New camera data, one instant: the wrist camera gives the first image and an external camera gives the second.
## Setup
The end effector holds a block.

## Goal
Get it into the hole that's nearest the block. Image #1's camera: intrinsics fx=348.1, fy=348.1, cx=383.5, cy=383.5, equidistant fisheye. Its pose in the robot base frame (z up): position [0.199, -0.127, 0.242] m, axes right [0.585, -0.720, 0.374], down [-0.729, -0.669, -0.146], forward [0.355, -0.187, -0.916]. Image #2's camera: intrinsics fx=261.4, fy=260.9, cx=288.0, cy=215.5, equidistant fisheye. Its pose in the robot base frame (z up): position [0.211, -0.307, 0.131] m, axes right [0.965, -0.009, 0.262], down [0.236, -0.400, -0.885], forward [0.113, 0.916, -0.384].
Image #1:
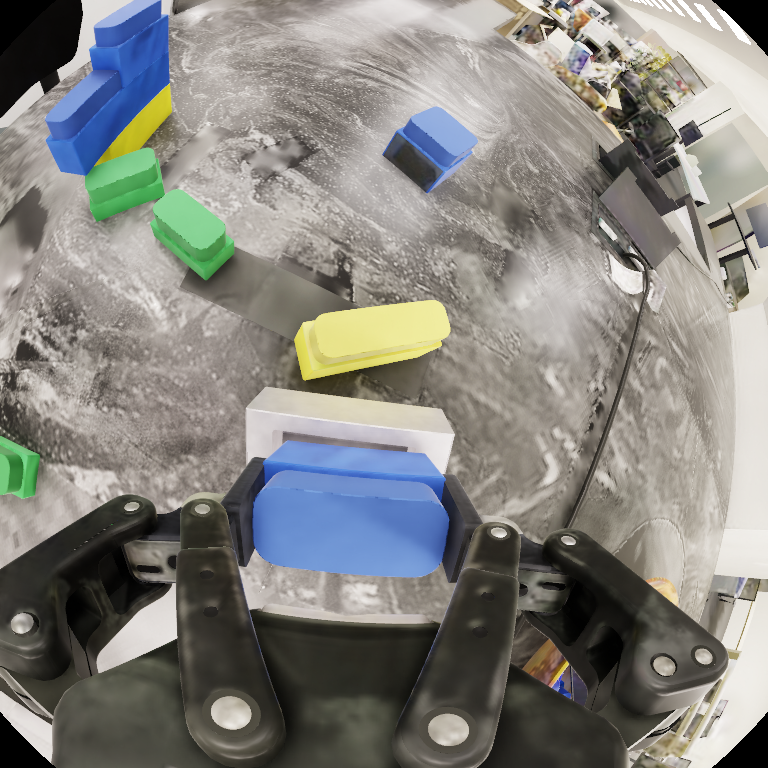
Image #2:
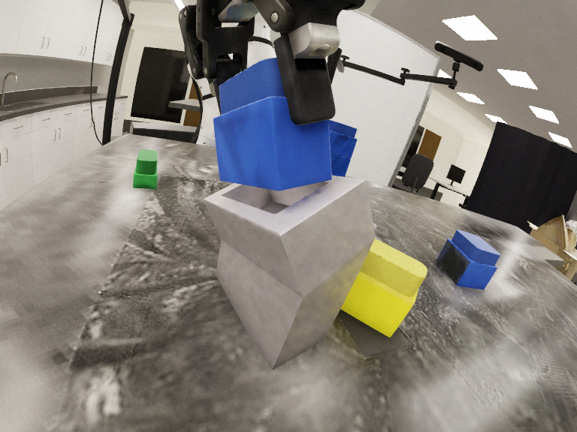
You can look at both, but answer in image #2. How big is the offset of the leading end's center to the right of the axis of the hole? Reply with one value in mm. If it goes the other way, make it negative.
3

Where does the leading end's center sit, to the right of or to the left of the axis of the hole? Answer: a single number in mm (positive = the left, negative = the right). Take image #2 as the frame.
-3

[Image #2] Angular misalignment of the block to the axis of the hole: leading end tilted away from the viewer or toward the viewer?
toward

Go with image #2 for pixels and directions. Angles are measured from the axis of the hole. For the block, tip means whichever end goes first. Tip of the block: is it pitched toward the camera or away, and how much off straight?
Toward, 7.3°

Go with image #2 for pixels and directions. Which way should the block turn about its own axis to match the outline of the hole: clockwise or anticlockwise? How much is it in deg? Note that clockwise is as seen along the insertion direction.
clockwise, 1.6 degrees

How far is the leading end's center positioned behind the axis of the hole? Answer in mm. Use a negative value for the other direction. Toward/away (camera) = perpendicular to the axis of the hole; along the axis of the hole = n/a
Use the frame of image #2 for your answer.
-6

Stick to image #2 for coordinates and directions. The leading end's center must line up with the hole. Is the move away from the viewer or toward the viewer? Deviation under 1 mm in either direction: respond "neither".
away

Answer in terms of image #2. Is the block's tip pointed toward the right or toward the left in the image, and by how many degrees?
Toward the left, 13.5°

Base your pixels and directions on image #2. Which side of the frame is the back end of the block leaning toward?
Right
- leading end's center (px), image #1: (353, 481)
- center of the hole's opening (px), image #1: (340, 471)
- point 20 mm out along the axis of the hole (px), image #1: (336, 496)
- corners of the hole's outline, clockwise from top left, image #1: (272, 429), (416, 447), (404, 507), (272, 490)
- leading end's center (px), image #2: (268, 179)
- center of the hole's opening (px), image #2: (267, 189)
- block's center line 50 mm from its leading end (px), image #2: (260, 85)
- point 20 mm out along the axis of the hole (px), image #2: (255, 155)
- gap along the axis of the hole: 7 mm
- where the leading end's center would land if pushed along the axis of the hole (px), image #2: (272, 190)
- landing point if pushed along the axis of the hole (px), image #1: (353, 473)

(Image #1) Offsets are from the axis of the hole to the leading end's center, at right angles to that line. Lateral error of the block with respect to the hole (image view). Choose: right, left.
Right

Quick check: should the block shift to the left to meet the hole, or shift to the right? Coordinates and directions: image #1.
It should shift to the left.
